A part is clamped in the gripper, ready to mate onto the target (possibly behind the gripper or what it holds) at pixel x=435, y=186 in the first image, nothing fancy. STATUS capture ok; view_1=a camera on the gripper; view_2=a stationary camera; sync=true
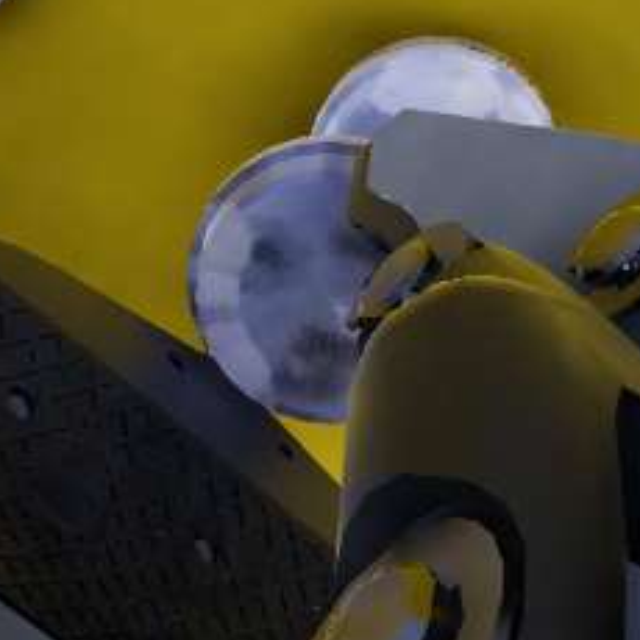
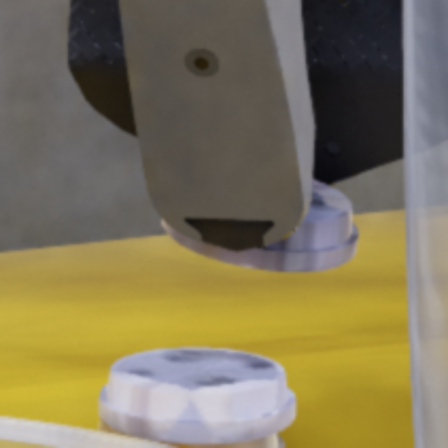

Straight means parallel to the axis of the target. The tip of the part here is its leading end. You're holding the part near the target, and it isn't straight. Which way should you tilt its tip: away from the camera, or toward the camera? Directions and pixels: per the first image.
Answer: toward
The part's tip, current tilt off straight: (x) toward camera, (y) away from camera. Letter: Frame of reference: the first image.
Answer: y
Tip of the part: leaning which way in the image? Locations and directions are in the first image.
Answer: Right
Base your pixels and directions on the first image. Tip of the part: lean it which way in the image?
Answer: Left
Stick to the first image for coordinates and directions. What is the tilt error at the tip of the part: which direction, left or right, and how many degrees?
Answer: Right, 3.9°
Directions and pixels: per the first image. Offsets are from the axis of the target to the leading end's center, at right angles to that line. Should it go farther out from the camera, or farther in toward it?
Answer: Farther in toward the camera, 1 mm.
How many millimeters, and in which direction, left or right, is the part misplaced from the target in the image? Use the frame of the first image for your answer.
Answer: 9 mm, left
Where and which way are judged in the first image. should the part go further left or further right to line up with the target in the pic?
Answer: further right
